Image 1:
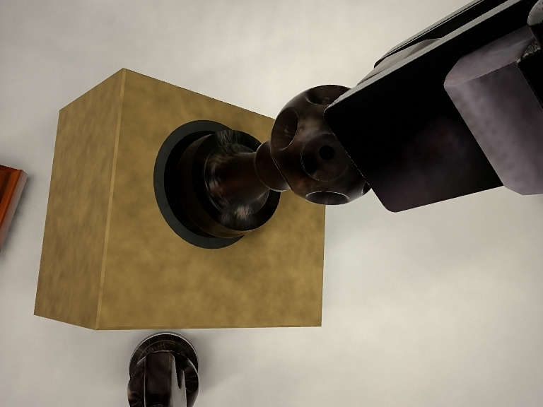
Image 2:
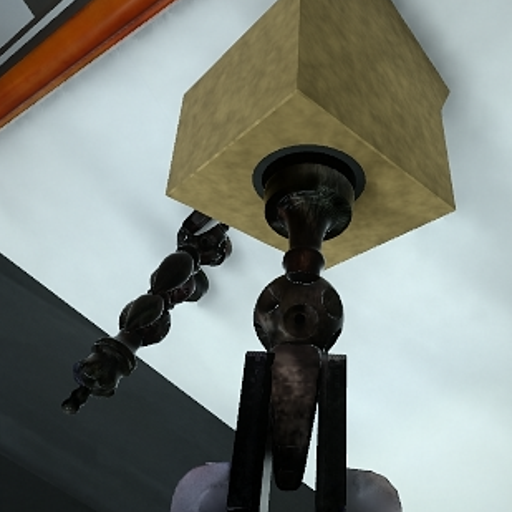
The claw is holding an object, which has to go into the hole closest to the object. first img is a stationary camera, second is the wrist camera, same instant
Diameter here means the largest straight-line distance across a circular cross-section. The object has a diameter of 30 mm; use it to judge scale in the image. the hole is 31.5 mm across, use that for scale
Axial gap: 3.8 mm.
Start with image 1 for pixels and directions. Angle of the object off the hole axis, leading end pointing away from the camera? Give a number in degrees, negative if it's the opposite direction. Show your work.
If it were straight, the object would be seen about 36° from end-on
It's seen about 32° from end-on
Its back end leans 36 - 32 = 4° nearer to the camera, so its leading end points further from the camera
=> 4
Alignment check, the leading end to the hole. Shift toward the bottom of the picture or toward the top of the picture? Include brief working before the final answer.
Leading end at (222, 186), hole at (212, 184)
Gap along the axis ≈ 3.8 mm
Pushed straight in, it lands at (215, 188)
Its miss has a component of 4.6 px toward the bottom of the picture
Scale that way ≈ 3.43 px/mm
Offset = 4.6 / 3.43 = 1.3 mm
=> Up
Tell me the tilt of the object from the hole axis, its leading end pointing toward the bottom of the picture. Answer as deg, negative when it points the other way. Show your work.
Leading end at (222, 186)
30 mm back along its center line: (284, 159)
If it were straight, that would be at (294, 172)
The difference has a component of 14.7 px toward the top of the picture
At about 4.16 px/mm, that's 14.7 / 4.16 = 3.5 mm
Its back end leans asin(3.5 / 30) = 7° that way, so its leading end points toward the bottom of the picture
=> 7
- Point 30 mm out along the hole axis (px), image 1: (281, 169)
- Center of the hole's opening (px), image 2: (308, 183)
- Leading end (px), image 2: (309, 195)
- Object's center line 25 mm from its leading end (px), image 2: (306, 254)
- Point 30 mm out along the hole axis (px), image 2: (307, 261)
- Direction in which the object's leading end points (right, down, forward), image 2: [0.03, -0.80, 0.59]
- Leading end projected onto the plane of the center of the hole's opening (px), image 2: (309, 186)
